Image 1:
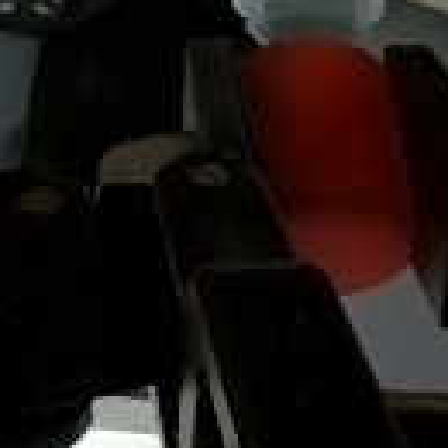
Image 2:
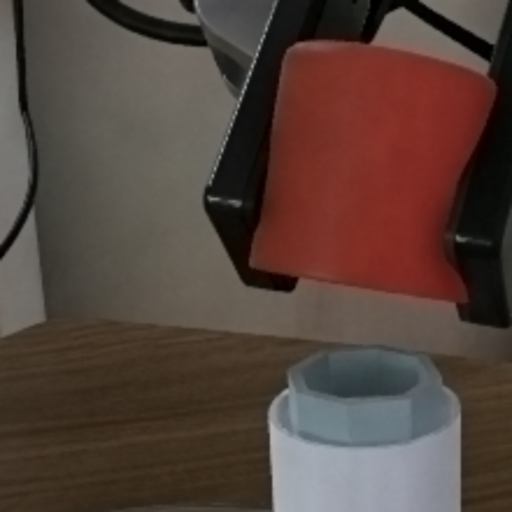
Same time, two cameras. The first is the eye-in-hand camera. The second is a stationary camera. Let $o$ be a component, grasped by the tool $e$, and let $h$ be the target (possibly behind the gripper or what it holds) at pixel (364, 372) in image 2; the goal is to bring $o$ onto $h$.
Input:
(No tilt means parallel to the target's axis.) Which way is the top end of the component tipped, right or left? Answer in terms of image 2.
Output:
It's tipped right.

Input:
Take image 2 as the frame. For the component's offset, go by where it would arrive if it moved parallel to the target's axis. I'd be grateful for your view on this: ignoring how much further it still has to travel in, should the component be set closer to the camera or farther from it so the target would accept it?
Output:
closer

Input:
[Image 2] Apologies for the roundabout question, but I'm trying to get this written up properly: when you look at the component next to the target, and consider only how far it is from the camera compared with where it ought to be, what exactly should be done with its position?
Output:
Move it closer to the camera

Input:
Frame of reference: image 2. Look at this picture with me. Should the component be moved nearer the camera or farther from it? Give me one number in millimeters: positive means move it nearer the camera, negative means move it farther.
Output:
+2 mm

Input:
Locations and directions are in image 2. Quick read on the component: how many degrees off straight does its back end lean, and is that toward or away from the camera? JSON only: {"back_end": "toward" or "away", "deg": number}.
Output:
{"back_end": "away", "deg": 17.9}

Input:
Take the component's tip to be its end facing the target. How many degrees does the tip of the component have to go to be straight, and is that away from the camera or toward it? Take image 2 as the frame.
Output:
17.9°, away from the camera
